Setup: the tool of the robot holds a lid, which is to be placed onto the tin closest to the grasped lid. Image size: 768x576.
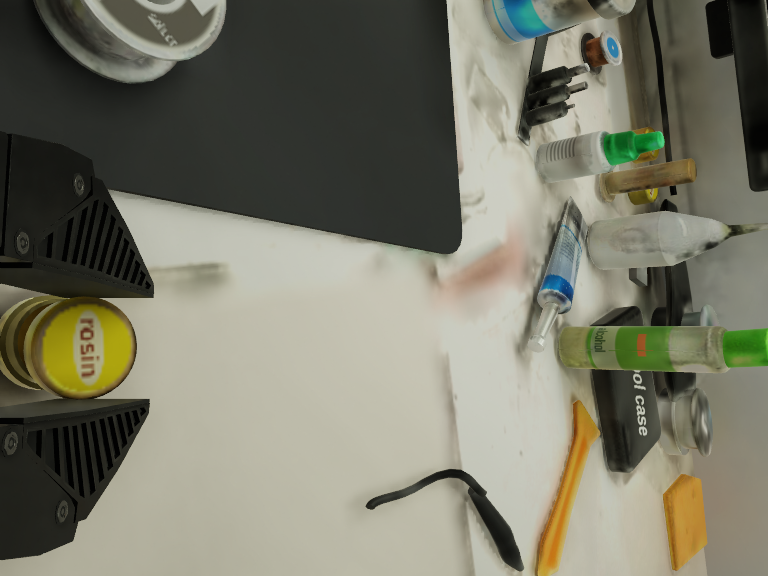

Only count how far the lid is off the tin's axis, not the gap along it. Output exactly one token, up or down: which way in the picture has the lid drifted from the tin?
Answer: down
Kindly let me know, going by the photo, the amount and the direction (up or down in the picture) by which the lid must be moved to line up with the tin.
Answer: Up, 2 mm
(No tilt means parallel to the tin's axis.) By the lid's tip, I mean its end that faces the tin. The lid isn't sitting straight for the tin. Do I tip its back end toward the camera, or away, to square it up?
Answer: Away
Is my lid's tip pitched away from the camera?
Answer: Yes.
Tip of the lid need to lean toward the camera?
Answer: Yes
